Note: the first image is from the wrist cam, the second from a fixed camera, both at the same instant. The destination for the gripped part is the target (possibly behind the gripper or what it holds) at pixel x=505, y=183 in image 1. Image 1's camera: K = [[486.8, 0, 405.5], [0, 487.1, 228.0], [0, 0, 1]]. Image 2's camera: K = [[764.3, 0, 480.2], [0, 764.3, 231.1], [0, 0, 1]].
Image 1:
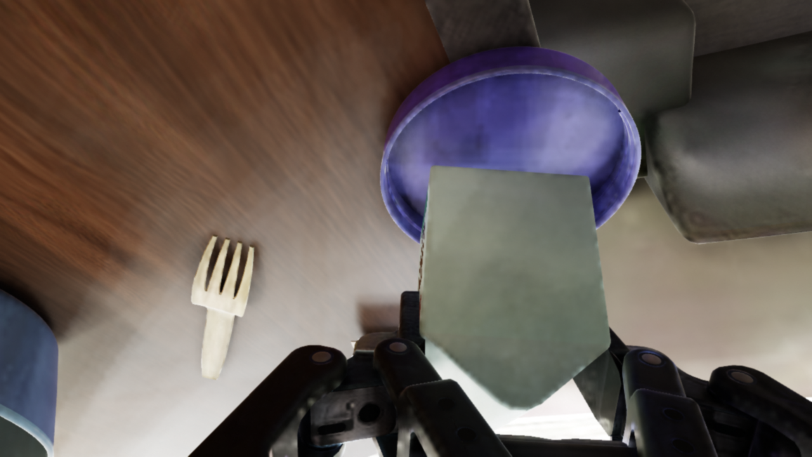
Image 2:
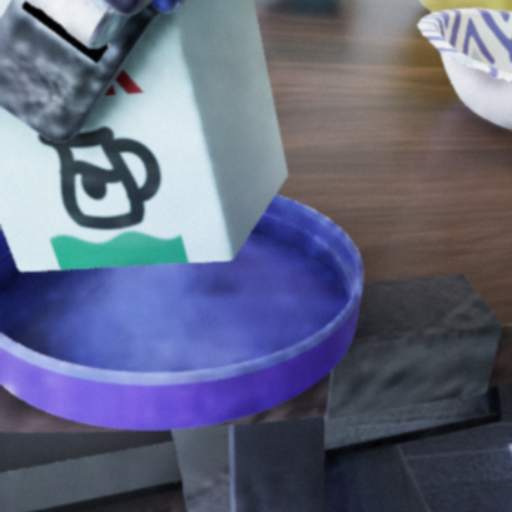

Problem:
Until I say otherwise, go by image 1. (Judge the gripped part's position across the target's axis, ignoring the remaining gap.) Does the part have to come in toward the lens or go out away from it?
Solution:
in
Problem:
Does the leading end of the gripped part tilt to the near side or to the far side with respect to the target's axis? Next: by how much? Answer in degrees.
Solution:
Near side, 14°
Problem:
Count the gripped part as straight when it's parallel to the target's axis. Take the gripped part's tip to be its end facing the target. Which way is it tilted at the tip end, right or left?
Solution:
right
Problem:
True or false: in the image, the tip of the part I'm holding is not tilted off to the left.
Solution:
True
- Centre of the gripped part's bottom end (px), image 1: [494, 209]
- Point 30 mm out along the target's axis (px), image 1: [515, 245]
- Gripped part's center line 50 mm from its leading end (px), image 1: [498, 346]
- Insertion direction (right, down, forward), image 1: [0.04, -0.73, 0.68]
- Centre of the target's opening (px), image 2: [180, 261]
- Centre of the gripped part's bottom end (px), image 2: [168, 219]
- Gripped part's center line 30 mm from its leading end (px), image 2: [136, 106]
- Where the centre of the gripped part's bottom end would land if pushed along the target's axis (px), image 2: [168, 250]
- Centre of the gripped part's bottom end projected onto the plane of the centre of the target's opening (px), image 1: [492, 192]
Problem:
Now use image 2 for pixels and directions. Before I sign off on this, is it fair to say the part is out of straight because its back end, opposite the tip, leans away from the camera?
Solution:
Yes
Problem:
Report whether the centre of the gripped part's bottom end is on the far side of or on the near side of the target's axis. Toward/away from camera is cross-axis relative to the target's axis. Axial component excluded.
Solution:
Far side
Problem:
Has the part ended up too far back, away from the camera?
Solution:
Yes
